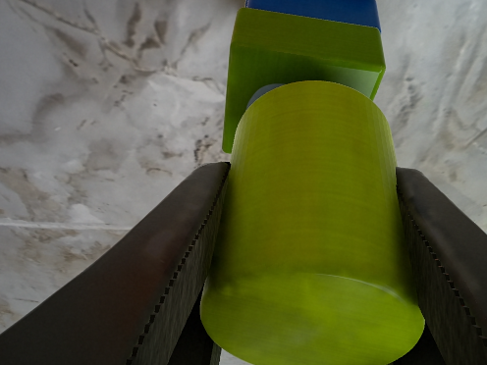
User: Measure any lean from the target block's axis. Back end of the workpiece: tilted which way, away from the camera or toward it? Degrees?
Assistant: Toward the camera, 5°

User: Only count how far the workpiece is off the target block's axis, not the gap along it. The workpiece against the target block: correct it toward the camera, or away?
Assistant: away

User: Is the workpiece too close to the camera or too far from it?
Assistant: Too close

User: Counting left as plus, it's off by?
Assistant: -3.3 mm
